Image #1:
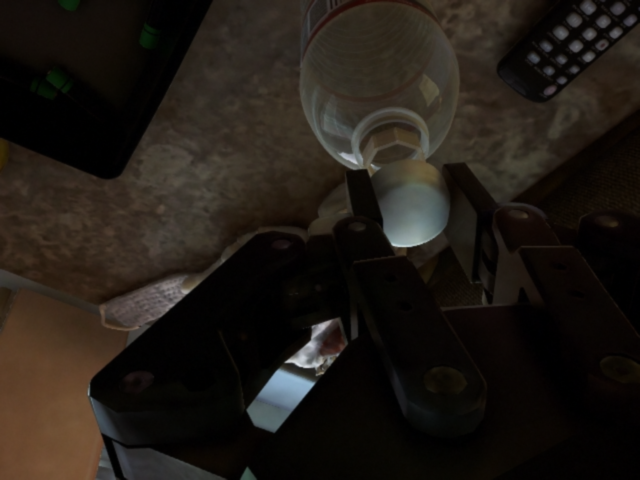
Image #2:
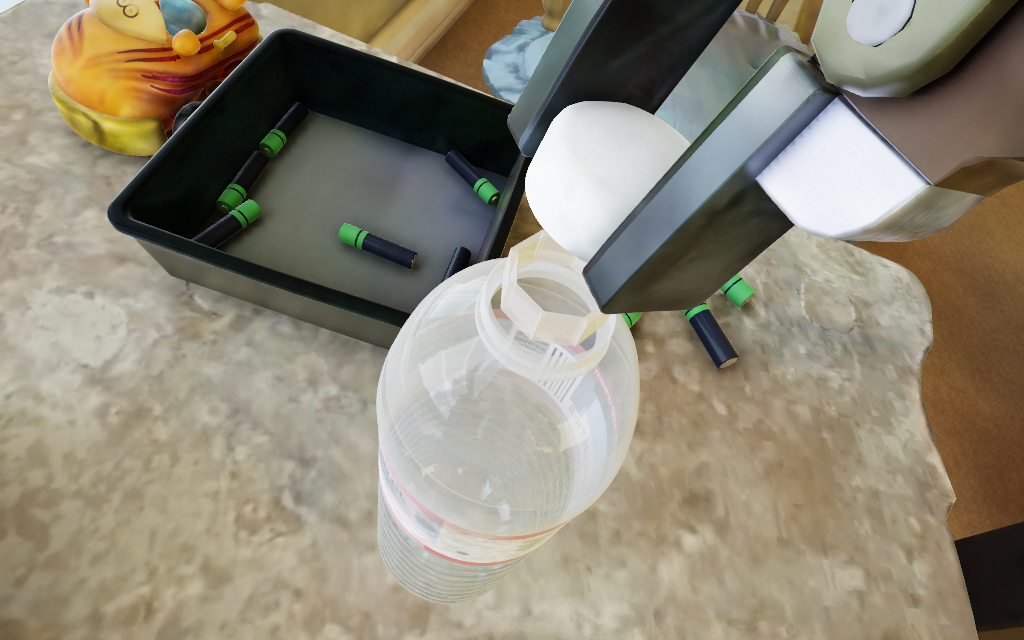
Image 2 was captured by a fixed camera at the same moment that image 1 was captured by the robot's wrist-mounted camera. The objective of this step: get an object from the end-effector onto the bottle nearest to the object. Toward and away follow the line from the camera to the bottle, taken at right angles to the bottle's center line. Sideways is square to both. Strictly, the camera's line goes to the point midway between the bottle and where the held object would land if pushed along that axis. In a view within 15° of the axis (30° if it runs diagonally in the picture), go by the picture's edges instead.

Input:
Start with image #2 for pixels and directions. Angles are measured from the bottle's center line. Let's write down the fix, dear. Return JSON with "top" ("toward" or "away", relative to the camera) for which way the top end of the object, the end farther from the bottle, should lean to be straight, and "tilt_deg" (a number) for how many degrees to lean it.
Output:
{"top": "toward", "tilt_deg": 4}
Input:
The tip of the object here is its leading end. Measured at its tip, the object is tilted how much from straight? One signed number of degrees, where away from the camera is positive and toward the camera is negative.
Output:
-4°
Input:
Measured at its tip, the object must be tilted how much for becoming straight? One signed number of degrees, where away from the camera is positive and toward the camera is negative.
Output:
+4°
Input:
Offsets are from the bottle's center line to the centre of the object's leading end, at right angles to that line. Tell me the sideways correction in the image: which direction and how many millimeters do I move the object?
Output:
Left, 1.5 mm
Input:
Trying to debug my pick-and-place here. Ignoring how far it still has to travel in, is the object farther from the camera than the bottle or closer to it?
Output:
Farther
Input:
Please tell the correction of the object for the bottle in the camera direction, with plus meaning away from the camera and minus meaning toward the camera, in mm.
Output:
-1.0 mm
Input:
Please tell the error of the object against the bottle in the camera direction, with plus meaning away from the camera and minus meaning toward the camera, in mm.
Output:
+1.0 mm
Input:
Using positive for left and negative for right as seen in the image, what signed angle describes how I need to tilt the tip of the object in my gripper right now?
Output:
-6°
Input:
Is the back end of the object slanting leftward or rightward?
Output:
It slants rightward.
